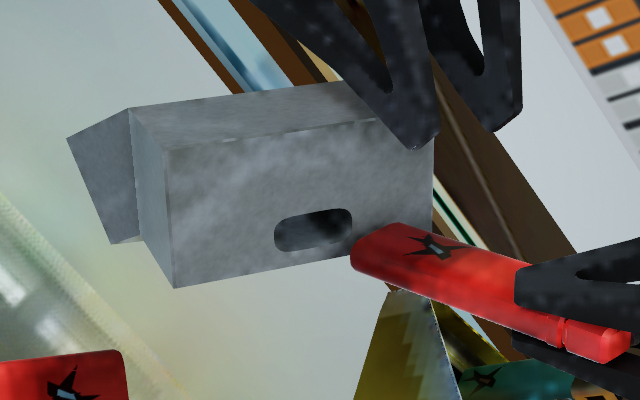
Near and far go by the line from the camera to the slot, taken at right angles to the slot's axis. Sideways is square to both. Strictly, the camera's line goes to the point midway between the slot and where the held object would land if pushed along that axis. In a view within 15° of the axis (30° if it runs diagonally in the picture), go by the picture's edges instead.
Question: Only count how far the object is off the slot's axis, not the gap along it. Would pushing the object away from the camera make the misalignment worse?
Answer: Yes
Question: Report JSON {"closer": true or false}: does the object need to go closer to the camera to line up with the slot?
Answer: {"closer": true}
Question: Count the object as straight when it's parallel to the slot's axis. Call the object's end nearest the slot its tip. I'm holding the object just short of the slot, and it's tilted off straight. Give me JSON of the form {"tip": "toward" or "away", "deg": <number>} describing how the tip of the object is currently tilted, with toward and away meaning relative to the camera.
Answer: {"tip": "toward", "deg": 17}
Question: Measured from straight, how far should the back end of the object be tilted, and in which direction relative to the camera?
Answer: 17°, toward the camera
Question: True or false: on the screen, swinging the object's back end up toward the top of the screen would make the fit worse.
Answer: True
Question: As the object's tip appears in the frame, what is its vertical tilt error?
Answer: Tip tilted down
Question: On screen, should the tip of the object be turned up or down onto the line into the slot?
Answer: up
